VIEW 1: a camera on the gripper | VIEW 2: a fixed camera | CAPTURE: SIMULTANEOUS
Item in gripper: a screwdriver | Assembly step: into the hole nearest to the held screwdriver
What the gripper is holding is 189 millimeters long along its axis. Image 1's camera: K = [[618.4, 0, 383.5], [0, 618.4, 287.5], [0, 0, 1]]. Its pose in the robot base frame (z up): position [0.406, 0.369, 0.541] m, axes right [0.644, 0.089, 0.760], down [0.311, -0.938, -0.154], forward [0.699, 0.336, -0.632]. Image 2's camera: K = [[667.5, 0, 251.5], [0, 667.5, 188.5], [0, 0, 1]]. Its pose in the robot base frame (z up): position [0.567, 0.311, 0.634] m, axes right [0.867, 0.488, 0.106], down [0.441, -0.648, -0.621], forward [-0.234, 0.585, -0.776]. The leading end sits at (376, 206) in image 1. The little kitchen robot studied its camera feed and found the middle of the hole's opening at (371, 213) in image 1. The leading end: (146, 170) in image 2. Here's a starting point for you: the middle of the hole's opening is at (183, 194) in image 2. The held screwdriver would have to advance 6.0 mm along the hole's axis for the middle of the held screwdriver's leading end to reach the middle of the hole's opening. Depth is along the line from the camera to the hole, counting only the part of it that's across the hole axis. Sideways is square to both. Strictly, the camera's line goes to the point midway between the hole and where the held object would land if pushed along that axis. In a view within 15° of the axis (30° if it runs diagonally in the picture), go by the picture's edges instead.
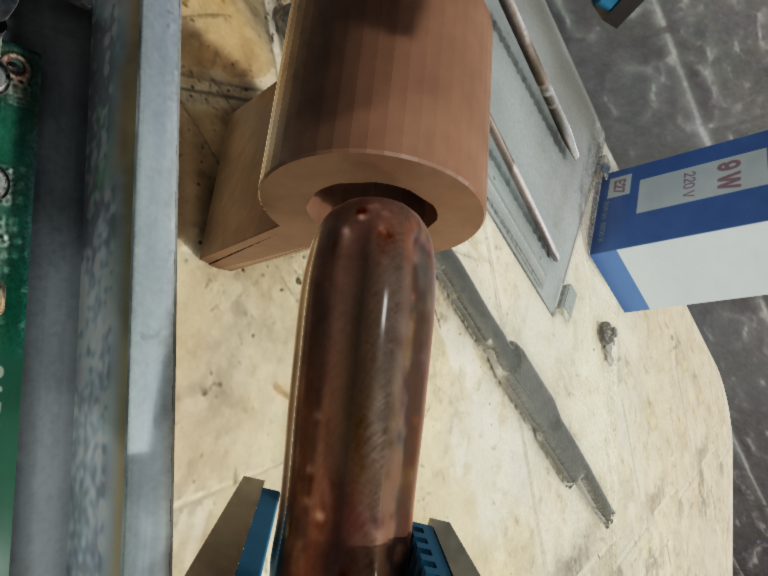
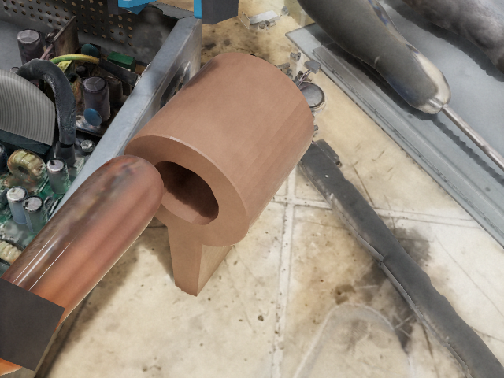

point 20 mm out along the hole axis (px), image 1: (362, 297)
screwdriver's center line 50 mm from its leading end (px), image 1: (349, 470)
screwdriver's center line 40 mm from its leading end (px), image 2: (67, 259)
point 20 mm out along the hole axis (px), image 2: (149, 234)
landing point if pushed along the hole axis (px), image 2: (157, 158)
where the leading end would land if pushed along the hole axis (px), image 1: (379, 179)
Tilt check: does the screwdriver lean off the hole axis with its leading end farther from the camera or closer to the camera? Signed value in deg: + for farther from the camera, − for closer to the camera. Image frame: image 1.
-1
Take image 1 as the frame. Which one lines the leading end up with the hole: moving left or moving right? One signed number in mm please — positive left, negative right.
+0.9
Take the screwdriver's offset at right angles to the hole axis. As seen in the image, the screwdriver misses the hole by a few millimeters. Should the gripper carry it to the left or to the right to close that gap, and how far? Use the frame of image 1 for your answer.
To the left, 0.9 mm
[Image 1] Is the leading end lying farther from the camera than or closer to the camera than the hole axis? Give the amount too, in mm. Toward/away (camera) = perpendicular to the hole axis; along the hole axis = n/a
closer, 15.5 mm
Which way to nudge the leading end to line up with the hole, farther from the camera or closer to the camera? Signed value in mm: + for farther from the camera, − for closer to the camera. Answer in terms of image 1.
+15.5
